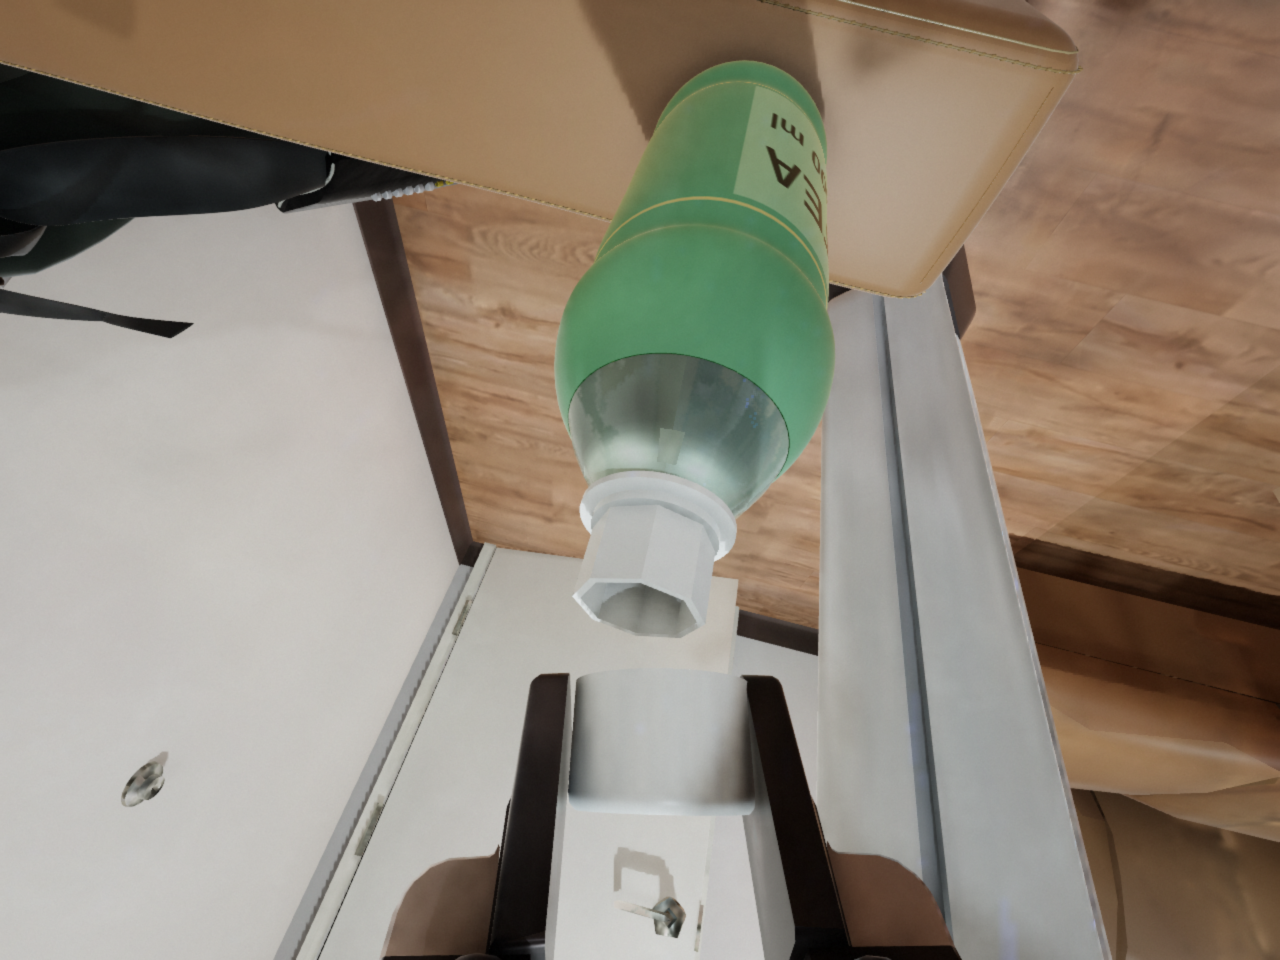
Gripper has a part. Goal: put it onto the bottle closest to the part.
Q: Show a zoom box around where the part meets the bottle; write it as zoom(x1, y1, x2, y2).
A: zoom(360, 450, 770, 860)
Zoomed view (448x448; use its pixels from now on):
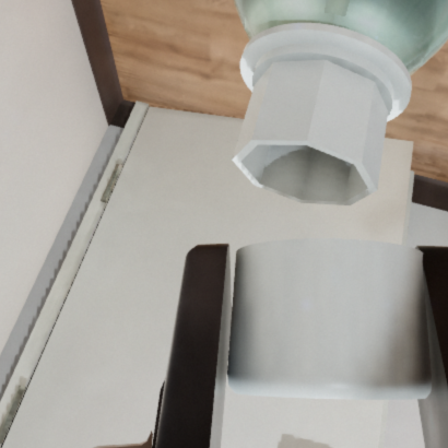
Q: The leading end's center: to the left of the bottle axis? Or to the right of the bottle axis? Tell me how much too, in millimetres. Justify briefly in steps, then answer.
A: Leading end at [330, 256], bottle at [304, 175]
Gap along the axis ≈ 10.8 mm
Pushed straight on, it lands at [341, 193]
Its miss has a component of 40.6 px right
Scale that way ≈ 5.94 px/mm
Offset = 40.6 / 5.94 = 6.8 mm
Answer: Right, 6.8 mm
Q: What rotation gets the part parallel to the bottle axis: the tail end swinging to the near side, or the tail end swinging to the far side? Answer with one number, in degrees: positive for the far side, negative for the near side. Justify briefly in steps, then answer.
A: If it were straight, the part would be seen about 73° from end-on
It's seen about 81° from end-on
Its tail end leans 81 - 73 = 8° to the far side, so its leading end points to the near side
Answer: -8
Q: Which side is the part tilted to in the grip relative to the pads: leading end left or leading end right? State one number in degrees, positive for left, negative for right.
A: -1
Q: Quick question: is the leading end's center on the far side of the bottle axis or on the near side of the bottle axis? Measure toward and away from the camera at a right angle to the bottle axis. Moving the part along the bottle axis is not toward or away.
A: Far side
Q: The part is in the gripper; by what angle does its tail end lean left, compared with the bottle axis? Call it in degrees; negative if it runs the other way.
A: -11
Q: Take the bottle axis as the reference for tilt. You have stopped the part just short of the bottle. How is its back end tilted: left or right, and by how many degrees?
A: Right, 11°
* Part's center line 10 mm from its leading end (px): [329, 325]
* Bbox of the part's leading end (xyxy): [236, 238, 424, 270]
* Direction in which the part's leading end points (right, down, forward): [0.02, -0.87, 0.49]
